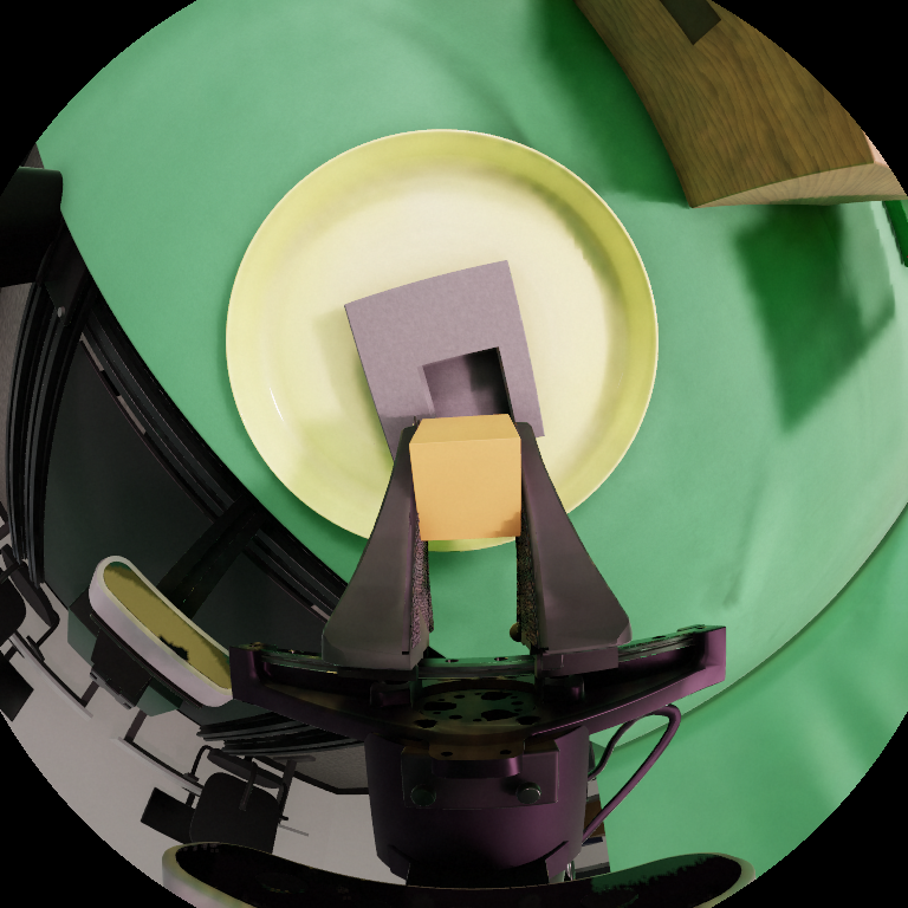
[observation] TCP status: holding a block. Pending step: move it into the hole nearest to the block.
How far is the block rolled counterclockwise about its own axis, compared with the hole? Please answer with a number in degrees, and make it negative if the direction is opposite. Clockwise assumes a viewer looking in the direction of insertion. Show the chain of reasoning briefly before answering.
Across its leading end, its midline runs from (426, 460) to (509, 455)
Matched to the hole, that would run from (427, 466) to (508, 448)
So it's rolled about 10° clockwise
So: -10
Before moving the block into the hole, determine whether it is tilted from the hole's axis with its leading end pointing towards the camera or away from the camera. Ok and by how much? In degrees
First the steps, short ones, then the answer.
Leading end at (467, 457)
20 mm back along its center line: (467, 479)
If it were straight, that would be at (469, 484)
The difference has a component of 4.3 px towards the camera
At about 2.95 px/mm, that's 4.3 / 2.95 = 1.5 mm
Its tail end leans asin(1.5 / 20) = 4° that way, so its leading end points away from the camera
So: 4° away
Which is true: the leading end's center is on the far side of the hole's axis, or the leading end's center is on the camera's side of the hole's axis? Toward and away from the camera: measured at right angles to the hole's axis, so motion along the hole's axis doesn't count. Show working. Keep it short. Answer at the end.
Leading end at (467, 457), hole at (467, 396)
Gap along the axis ≈ 14.3 mm
Pushed straight in, it lands at (467, 443)
Its miss has a component of 46.8 px away from the camera
Scale that way ≈ 2.51 px/mm
Offset = 46.8 / 2.51 = 18.6 mm
So: Far side
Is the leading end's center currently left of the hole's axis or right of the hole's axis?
Left
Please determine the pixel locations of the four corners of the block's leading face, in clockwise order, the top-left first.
(422, 419), (508, 413), (510, 494), (430, 498)
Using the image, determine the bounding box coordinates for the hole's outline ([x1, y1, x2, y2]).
[416, 346, 516, 443]
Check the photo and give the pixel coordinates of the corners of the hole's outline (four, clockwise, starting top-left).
(416, 366), (498, 346), (516, 426), (438, 443)
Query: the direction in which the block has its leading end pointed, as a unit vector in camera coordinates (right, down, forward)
[0.04, -0.32, 0.95]
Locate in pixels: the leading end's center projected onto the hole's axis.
(468, 406)
